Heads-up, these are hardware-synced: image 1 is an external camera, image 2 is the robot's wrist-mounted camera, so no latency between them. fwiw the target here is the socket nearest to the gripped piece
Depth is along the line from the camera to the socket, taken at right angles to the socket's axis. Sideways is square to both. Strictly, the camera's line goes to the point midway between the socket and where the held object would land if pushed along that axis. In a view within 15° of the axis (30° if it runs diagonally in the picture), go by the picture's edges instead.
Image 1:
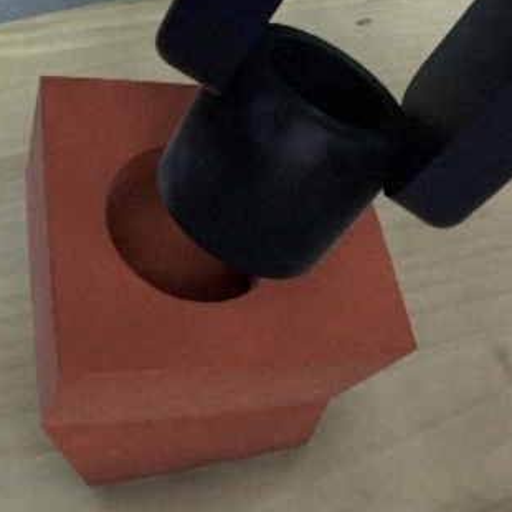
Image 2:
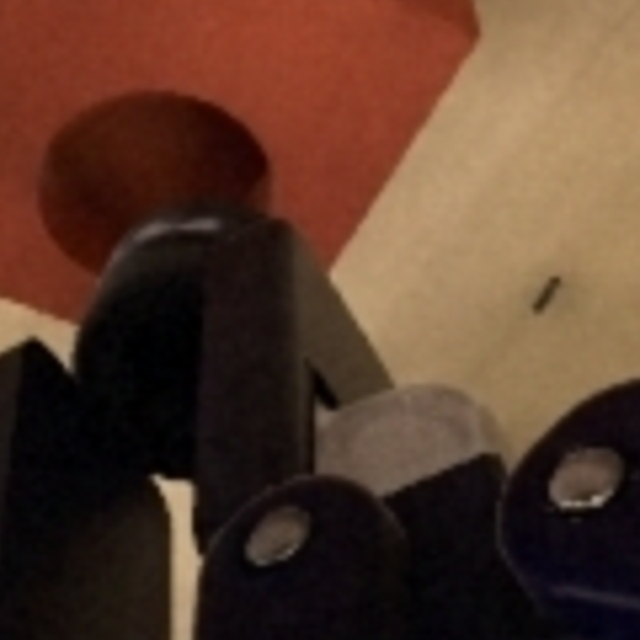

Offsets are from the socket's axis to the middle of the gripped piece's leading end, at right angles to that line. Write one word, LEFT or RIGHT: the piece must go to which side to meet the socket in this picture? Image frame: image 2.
LEFT

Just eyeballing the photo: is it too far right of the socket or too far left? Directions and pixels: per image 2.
It's too far right.

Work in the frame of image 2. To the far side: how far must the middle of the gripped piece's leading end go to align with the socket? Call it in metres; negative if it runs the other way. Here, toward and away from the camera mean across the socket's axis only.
-0.0021

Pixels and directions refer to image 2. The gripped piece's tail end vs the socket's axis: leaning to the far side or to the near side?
Near side

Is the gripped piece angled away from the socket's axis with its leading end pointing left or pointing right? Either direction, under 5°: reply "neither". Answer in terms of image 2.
Right

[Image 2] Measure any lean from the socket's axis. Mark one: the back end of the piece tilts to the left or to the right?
left
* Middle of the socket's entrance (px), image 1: [196, 218]
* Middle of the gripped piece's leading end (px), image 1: [245, 203]
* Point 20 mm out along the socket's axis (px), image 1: [252, 122]
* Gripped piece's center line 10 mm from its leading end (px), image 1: [292, 135]
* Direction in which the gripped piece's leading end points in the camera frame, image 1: [-0.40, 0.65, 0.65]
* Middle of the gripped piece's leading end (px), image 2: [210, 302]
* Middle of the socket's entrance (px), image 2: [155, 194]
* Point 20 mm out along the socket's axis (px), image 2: [146, 324]
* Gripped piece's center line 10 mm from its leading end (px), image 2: [197, 349]
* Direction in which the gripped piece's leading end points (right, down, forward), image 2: [0.09, -0.32, 0.94]
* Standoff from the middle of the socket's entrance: 0.0138 m
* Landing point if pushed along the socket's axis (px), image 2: [212, 214]
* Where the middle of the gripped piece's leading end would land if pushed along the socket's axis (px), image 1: [205, 260]
